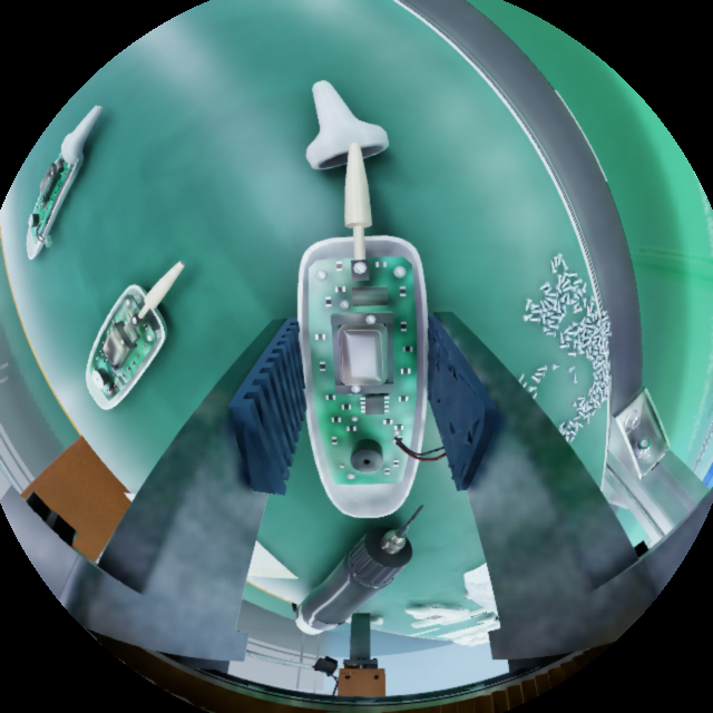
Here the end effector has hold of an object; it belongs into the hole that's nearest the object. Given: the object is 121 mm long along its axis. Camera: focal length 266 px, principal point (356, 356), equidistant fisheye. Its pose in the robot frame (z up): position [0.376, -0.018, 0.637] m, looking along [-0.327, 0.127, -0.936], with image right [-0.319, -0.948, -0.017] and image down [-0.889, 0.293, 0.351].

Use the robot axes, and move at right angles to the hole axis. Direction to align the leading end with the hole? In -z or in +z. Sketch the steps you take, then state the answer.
Move right ≈ -2.1 mm, along [0.00, -0.99, 0.11]
Move away from the camera ≈ 13.6 mm, along [0.00, -0.11, -0.99]
z: -2.1 × 0.11 + 13.6 × -0.99 = -13.7 mm
=> -z
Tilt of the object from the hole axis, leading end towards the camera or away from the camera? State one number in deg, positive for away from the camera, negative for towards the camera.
9
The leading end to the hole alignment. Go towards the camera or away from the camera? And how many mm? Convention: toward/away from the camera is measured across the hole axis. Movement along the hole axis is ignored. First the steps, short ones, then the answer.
Leading end at (354, 145), hole at (351, 156)
Gap along the axis ≈ 2.5 mm
Pushed straight in, it lands at (351, 138)
Its miss has a component of 16.9 px towards the camera
Scale that way ≈ 1.24 px/mm
Offset = 16.9 / 1.24 = 13.6 mm
=> Away, 13.6 mm
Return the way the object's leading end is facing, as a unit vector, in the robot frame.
[0.95, -0.28, -0.12]
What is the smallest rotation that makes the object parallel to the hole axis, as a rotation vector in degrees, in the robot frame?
[0, -7, 16]
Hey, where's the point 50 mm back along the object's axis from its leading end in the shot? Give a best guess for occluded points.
(362, 323)
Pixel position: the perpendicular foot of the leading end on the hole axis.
(353, 162)
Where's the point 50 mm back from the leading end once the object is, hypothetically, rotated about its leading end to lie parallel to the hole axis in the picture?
(411, 311)
